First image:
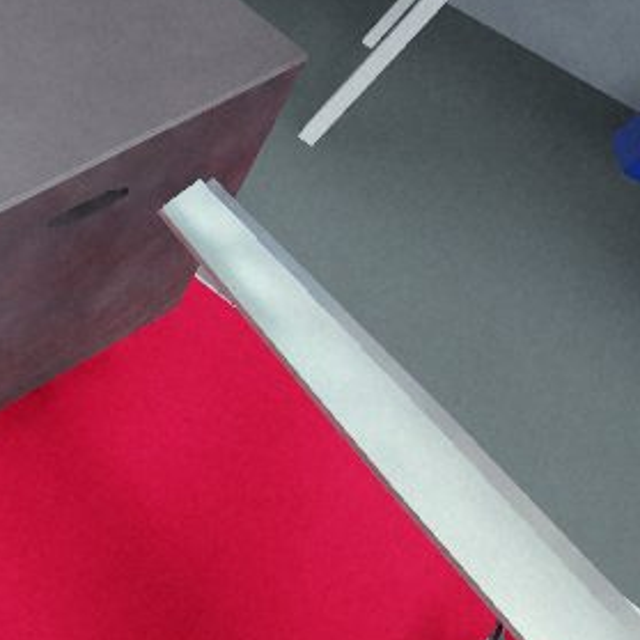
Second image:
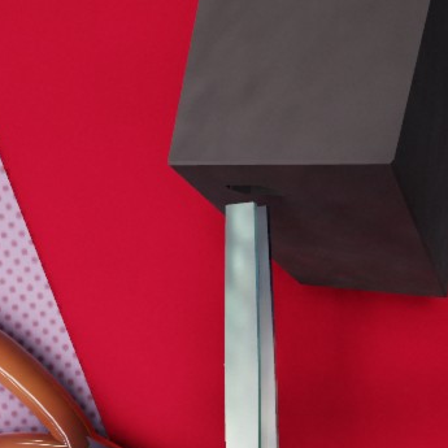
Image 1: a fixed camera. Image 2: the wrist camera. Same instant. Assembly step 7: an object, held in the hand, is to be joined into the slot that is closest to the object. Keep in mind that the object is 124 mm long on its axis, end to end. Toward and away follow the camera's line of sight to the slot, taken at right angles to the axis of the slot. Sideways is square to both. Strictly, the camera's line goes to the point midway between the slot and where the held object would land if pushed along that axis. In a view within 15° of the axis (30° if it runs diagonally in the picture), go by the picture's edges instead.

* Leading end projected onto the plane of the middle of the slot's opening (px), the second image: [255, 164]
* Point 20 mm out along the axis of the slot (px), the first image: [237, 390]
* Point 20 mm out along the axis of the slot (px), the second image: [230, 306]
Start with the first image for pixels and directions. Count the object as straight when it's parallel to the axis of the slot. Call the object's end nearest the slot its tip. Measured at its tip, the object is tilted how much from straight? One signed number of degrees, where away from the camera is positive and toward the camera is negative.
-16°
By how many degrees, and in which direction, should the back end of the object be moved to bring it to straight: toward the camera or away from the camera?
16°, toward the camera
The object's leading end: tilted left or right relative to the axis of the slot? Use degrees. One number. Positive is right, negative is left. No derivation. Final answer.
0
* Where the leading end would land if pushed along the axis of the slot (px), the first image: [138, 144]
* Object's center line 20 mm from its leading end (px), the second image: [249, 336]
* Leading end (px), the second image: [247, 204]
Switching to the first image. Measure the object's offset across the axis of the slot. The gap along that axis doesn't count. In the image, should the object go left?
Yes
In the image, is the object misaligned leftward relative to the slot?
No
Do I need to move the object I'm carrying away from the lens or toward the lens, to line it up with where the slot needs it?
I need to move it away from the lens.
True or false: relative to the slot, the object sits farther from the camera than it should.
False
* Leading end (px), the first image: [182, 191]
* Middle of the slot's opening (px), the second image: [254, 190]
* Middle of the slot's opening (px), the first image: [89, 207]
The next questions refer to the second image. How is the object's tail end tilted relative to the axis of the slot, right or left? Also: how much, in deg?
14° right
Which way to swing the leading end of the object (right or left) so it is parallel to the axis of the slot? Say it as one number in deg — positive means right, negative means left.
14
